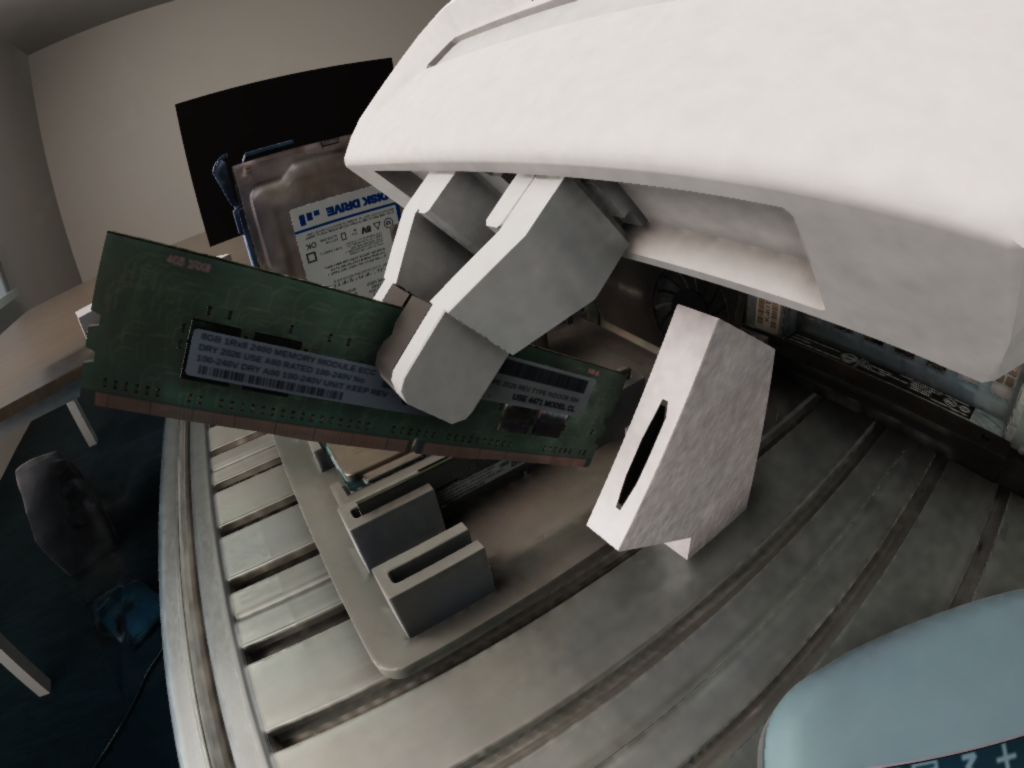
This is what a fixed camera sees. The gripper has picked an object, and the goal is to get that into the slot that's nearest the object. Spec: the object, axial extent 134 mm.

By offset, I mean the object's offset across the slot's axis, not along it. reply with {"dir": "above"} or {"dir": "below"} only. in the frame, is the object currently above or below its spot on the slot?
{"dir": "above"}
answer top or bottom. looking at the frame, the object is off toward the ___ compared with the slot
top
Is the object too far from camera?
Yes
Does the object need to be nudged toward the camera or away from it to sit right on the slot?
Toward it
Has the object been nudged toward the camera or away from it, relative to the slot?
Away from it
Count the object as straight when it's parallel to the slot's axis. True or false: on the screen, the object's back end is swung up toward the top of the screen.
True
